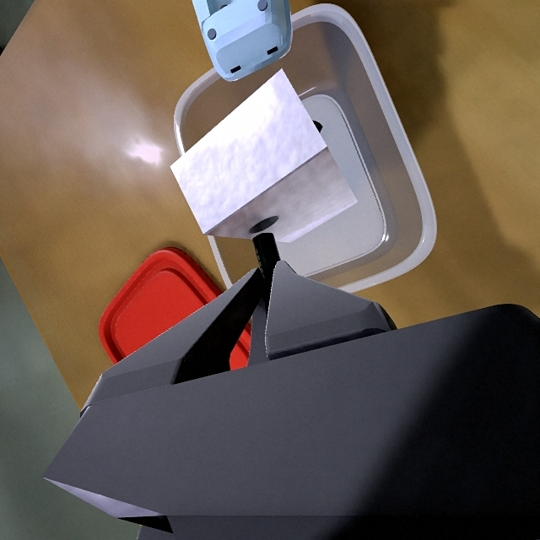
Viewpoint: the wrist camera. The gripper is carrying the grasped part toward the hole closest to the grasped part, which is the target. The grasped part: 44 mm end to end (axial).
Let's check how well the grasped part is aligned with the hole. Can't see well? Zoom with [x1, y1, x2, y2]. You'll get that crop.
[210, 200, 310, 300]
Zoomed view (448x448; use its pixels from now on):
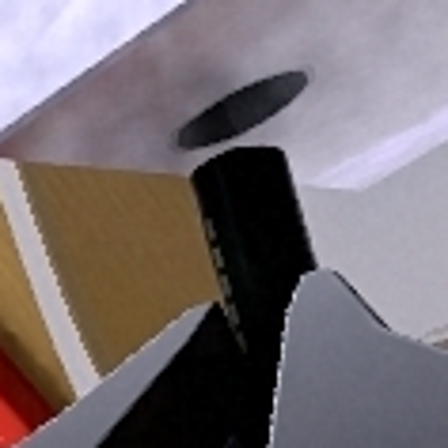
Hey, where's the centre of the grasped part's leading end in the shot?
(233, 152)
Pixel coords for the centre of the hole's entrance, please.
(241, 112)
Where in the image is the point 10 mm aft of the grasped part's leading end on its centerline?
(259, 242)
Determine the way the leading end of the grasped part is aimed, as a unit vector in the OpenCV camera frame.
[-0.26, -0.94, 0.21]
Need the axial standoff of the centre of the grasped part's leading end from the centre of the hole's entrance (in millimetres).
3.3
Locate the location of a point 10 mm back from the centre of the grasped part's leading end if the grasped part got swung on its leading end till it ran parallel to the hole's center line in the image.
(278, 237)
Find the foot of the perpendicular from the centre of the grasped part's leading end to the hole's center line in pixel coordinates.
(256, 139)
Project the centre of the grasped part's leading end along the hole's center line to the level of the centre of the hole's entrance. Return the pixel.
(219, 125)
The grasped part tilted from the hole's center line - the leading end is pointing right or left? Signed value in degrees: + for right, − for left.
11
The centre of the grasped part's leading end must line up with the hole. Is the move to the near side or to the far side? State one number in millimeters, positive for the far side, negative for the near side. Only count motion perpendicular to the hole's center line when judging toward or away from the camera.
-0.4
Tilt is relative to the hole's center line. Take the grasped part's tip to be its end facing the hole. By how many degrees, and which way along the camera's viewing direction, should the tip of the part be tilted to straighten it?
5° toward the camera
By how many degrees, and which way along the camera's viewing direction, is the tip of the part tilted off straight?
5° away from the camera
